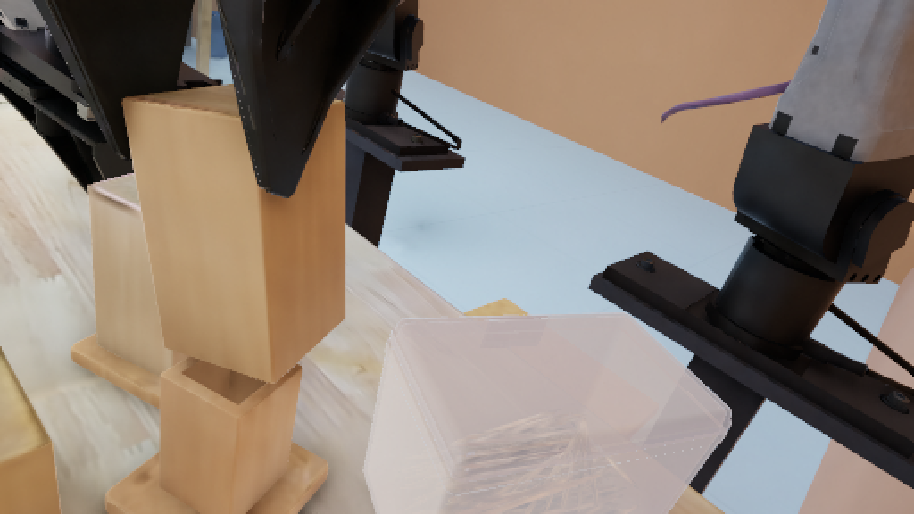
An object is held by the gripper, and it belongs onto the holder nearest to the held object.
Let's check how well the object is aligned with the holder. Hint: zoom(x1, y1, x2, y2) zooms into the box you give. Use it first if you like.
zoom(30, 24, 520, 514)
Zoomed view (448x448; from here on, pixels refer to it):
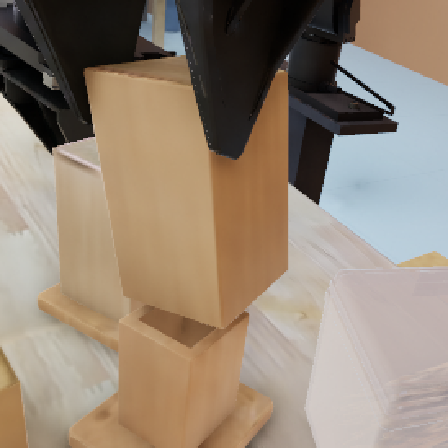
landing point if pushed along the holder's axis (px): [209, 296]
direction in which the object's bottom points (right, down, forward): [-0.09, 0.90, 0.42]
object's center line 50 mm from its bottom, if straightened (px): [224, 160]
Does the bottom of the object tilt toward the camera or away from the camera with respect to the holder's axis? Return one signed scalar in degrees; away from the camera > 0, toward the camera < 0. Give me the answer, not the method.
-4
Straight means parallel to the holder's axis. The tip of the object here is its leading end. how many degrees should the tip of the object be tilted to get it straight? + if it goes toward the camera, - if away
-4°
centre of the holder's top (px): [187, 316]
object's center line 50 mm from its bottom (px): [201, 154]
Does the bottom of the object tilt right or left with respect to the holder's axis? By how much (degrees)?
right, 9 deg
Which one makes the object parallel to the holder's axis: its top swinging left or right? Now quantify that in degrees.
right, 9 deg
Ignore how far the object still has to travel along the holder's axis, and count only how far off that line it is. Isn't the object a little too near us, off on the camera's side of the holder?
No
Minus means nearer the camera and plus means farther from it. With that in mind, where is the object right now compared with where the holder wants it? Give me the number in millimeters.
+12 mm
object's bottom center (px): [211, 281]
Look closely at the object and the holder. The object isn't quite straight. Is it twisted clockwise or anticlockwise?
anticlockwise
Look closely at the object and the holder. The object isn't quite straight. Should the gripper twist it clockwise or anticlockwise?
clockwise
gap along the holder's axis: 7 mm
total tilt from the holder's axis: 10 deg
